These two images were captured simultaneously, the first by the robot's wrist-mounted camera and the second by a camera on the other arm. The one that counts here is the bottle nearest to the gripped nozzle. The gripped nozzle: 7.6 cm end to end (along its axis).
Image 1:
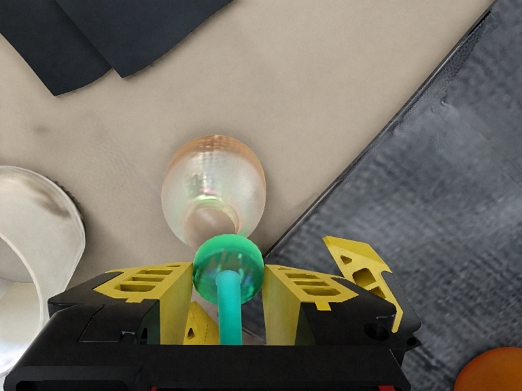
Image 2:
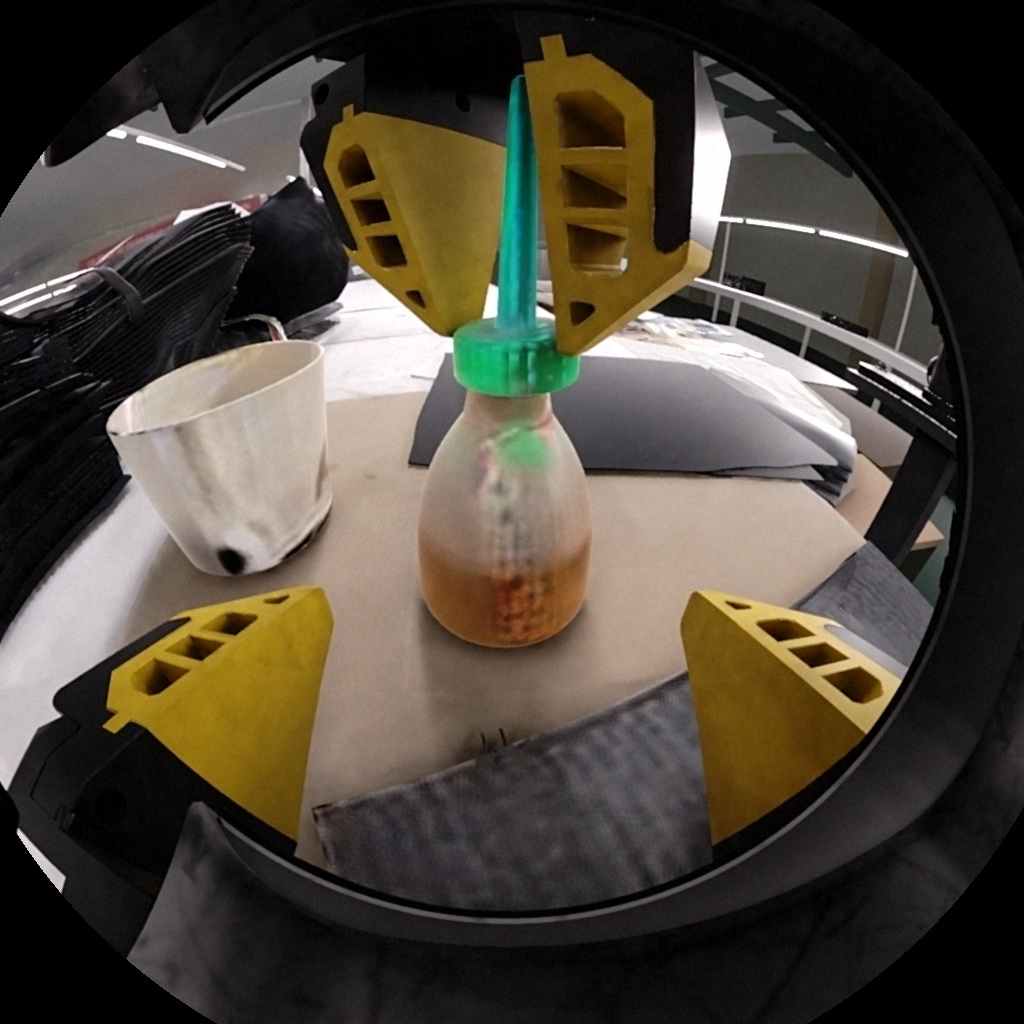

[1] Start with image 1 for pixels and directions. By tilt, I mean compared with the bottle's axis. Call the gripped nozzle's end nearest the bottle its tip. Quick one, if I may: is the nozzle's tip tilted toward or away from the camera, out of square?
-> Toward
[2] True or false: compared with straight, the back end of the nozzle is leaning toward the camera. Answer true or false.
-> false
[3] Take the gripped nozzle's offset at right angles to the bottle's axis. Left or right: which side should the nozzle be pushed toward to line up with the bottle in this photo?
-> left
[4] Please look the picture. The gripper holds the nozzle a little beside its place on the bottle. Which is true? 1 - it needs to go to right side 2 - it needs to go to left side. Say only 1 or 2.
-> 2
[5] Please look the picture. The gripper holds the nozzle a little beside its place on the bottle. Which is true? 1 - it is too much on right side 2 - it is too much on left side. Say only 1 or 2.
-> 1
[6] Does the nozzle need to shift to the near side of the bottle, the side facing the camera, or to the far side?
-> near
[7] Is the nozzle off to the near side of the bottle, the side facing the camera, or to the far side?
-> far
